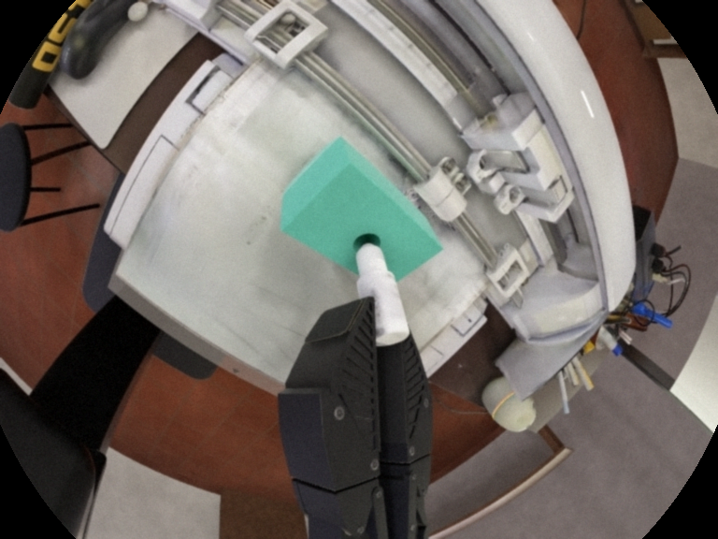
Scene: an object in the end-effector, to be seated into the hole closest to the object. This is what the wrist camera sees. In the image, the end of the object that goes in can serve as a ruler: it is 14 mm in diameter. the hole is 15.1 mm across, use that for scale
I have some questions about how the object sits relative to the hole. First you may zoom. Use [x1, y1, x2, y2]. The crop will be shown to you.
[310, 210, 440, 340]
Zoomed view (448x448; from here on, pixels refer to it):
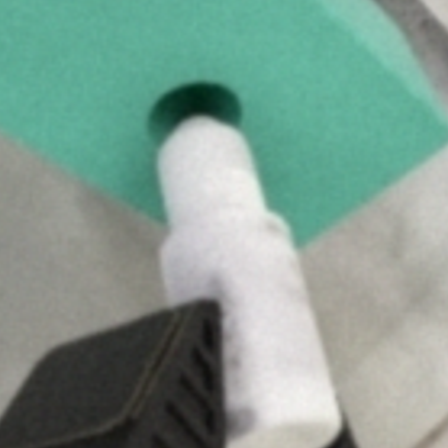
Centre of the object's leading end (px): [195, 128]
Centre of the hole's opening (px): [194, 119]
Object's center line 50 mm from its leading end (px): [269, 433]
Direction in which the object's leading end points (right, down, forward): [-0.17, -0.81, 0.55]
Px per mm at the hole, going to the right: 6.4
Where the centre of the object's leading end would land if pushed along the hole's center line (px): [193, 120]
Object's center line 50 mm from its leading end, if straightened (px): [277, 410]

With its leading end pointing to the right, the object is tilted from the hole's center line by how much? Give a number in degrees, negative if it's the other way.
+2

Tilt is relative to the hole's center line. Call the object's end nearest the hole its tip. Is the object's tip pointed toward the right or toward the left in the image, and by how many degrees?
Toward the right, 2°

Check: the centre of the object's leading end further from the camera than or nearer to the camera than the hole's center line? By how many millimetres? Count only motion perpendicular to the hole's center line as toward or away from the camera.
Further, 0.2 mm

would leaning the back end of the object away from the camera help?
no

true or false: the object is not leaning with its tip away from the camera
true
